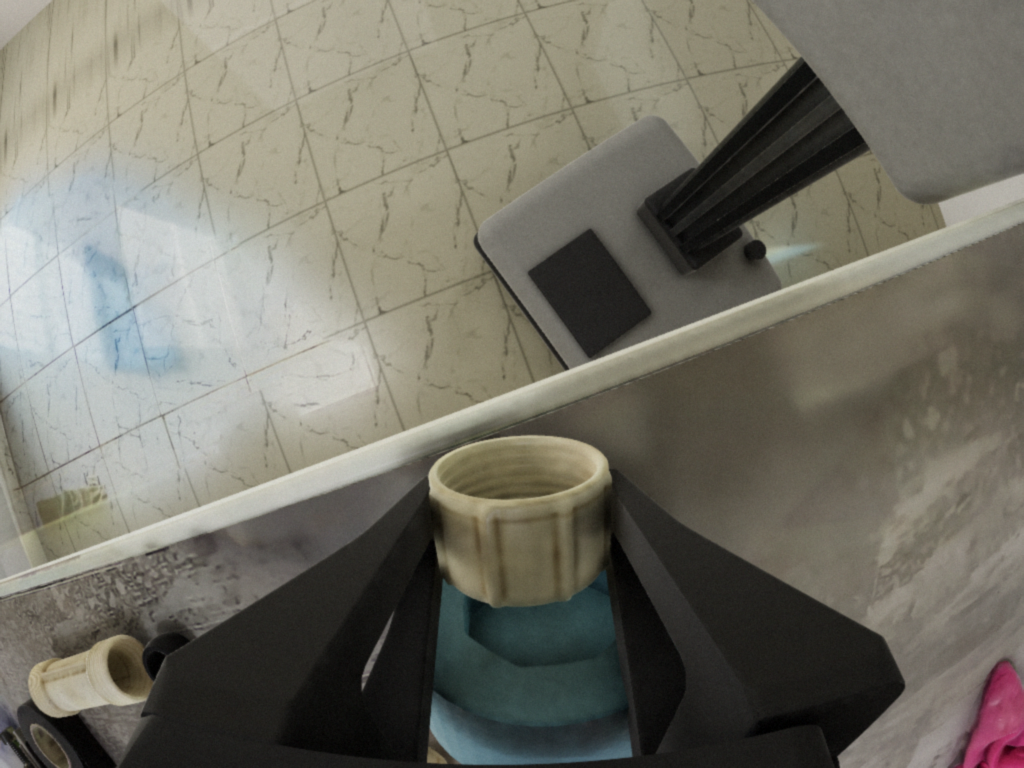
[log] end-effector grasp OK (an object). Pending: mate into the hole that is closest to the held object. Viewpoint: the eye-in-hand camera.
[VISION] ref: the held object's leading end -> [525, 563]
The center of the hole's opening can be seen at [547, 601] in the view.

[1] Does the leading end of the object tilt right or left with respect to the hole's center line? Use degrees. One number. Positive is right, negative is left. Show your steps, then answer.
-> Leading end at [525, 563]
20 mm back along its center line: [519, 485]
If it were straight, that would be at [519, 490]
The difference has a component of 0.2 px left
At about 4.74 px/mm, that's 0.2 / 4.74 = 0.0 mm
Its back end leans asin(0.0 / 20) = 0° that way
So: 0
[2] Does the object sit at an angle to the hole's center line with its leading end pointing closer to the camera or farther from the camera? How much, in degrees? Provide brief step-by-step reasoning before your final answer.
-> If it were straight, the object would be seen about 50° from end-on
It's seen about 57° from end-on
Its back end leans 57 - 50 = 7° farther from the camera, so its leading end points closer to the camera
So: closer, 7 deg
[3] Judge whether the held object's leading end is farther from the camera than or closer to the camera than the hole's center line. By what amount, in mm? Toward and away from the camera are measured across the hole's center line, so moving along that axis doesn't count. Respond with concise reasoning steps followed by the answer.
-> Leading end at [525, 563], hole at [547, 601]
Gap along the axis ≈ 13.3 mm
Pushed straight in, it lands at [528, 604]
Its miss has a component of 2.1 px closer to the camera
Scale that way ≈ 2.78 px/mm
Offset = 2.1 / 2.78 = 0.8 mm
So: closer, 0.8 mm
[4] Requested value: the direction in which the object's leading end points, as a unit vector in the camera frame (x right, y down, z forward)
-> [0.07, 0.97, 0.22]
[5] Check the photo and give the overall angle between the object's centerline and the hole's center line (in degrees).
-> 7 deg
